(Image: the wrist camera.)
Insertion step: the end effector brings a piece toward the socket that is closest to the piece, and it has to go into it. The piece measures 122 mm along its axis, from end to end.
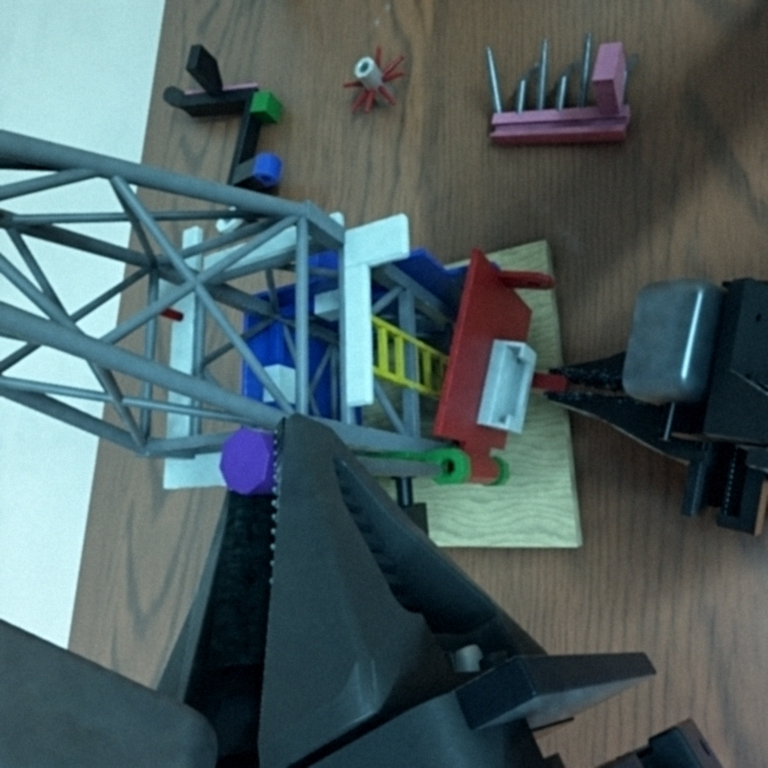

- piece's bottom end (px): x=439, y=469
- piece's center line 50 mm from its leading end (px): x=385, y=467
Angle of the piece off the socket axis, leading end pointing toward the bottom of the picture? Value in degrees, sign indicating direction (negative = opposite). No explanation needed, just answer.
-1.0
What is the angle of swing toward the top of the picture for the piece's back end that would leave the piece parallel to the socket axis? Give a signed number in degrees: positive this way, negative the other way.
1.0
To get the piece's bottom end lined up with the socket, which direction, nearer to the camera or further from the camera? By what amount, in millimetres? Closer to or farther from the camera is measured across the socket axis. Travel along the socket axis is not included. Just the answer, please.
further, 2.1 mm
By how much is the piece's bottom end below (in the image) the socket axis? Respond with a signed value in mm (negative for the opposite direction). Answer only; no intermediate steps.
1.7
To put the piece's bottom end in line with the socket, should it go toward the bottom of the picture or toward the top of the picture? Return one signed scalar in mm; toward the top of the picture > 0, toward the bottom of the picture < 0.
1.7
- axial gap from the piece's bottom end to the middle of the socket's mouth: 11.4 mm
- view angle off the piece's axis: 22.7°
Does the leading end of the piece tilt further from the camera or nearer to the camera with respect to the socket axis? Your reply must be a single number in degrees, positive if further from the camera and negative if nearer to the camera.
0.7
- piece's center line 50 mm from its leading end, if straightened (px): x=383, y=464
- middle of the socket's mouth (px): x=446, y=466
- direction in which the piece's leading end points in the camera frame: [0.48, 0.15, 0.87]
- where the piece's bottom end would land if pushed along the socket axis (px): x=449, y=470
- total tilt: 1.2°
